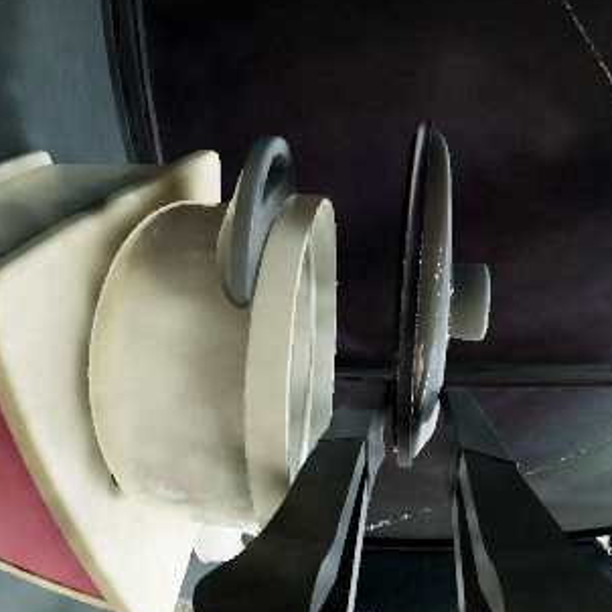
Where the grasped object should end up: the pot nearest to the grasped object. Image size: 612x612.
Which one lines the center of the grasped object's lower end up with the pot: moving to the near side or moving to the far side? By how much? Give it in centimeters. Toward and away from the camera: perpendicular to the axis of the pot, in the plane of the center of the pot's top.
Unclear from this view: probably between 1.90 cm to the near side and 0.10 cm to the far side. I'd look again from closer, or from another side.
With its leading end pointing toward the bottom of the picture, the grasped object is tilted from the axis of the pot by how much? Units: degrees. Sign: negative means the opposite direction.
-0.7
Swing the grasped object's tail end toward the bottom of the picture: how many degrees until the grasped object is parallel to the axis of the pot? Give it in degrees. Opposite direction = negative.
-0.7
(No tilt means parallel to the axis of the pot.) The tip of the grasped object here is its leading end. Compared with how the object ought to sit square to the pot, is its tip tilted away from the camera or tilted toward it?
Away from the camera
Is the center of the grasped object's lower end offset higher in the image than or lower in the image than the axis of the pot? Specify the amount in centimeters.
Higher, 2.95 cm
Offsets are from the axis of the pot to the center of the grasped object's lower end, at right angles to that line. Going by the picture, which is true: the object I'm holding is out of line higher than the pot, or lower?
higher
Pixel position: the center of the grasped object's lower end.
(405, 292)
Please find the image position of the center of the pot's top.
(319, 373)
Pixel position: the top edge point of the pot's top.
(331, 200)
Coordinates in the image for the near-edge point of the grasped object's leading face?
(397, 271)
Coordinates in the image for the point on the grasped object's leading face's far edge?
(409, 302)
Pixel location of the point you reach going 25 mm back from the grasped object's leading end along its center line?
(476, 296)
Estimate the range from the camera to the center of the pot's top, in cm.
16.6 cm
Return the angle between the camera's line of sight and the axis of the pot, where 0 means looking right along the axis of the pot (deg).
83.4°
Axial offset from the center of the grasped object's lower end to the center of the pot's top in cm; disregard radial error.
2.76 cm
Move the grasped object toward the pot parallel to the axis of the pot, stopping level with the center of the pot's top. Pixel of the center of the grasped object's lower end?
(327, 287)
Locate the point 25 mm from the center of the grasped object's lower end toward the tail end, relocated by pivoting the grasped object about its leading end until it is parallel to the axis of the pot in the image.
(475, 295)
